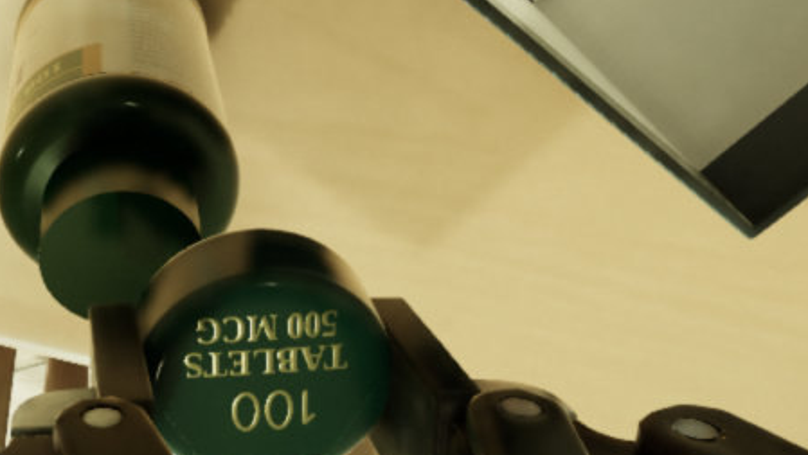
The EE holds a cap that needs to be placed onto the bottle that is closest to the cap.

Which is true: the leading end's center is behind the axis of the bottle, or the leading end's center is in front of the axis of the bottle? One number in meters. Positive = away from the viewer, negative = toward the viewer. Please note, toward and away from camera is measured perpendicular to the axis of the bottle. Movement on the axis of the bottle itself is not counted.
-0.0001
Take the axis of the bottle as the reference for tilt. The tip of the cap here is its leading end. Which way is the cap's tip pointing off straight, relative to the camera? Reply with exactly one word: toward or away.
away
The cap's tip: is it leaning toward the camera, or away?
away
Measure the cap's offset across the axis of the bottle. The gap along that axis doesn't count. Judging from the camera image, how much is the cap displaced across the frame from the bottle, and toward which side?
20.6 mm toward the right
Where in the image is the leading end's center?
(250, 331)
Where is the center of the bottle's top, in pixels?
(121, 261)
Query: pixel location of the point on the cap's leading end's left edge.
(131, 346)
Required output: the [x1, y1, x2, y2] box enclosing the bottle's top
[39, 190, 205, 325]
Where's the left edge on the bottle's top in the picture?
(39, 271)
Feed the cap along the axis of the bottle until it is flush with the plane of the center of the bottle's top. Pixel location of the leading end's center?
(232, 246)
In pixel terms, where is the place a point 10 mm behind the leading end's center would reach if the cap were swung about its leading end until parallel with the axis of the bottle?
(259, 372)
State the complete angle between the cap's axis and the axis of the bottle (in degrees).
5°
